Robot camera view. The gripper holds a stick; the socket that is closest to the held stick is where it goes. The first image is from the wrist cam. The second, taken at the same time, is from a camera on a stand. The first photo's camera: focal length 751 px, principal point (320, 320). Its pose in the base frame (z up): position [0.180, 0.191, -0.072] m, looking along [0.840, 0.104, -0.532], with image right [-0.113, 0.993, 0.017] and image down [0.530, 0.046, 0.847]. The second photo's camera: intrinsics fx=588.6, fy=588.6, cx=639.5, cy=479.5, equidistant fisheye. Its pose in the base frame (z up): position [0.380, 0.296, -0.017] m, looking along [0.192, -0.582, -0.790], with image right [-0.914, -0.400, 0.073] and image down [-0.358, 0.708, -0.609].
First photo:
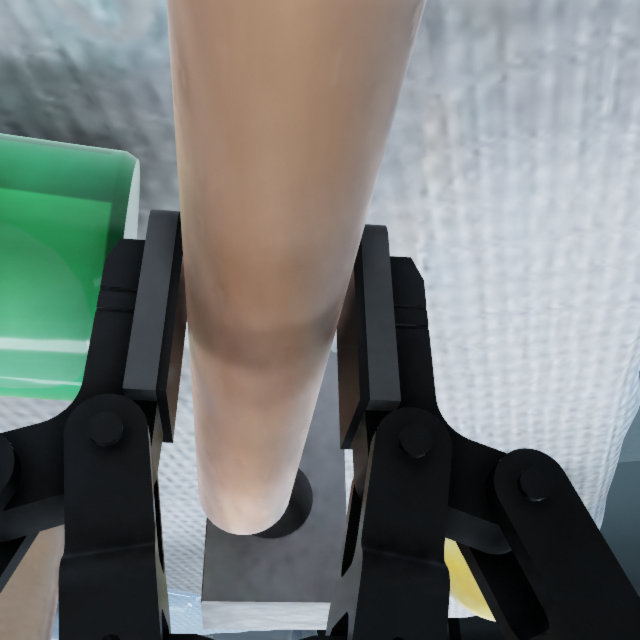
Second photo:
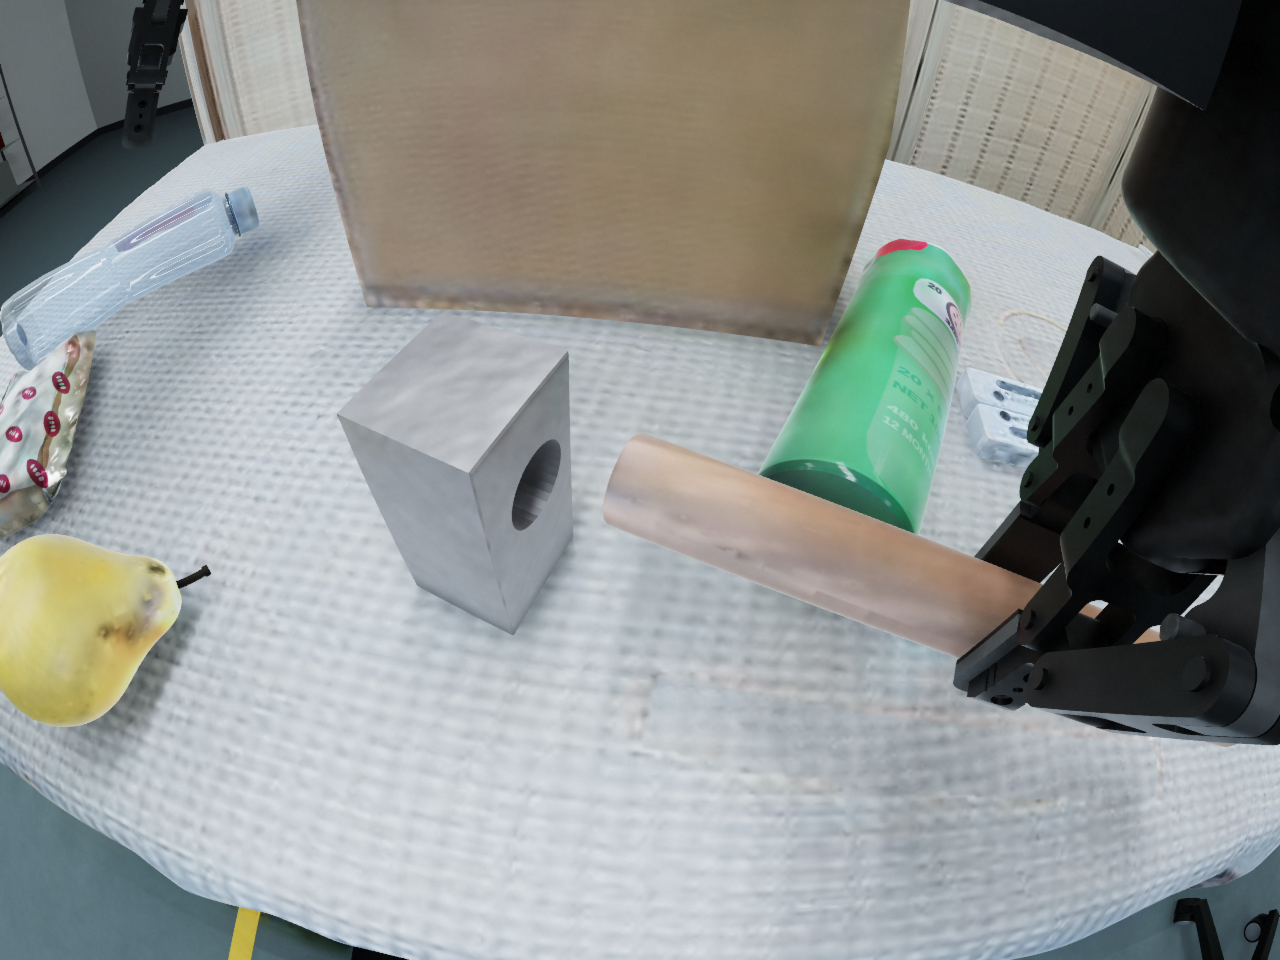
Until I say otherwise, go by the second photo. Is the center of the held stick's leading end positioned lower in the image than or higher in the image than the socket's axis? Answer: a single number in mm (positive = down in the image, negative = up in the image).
-12
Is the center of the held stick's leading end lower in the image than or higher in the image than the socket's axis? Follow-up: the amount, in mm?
12 mm higher
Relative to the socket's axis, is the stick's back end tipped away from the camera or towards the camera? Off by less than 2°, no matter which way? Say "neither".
neither
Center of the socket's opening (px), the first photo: (270, 496)
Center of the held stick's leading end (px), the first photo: (244, 492)
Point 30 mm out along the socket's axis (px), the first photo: (275, 466)
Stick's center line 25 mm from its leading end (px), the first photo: (247, 466)
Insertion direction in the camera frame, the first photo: [-0.11, 0.53, 0.84]
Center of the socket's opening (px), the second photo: (537, 485)
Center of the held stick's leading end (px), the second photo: (621, 477)
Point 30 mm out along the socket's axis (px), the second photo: (624, 521)
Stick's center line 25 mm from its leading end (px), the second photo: (699, 506)
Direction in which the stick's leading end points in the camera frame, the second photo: [-0.91, -0.35, 0.22]
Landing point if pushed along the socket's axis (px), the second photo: (551, 449)
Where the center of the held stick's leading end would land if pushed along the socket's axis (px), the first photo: (242, 514)
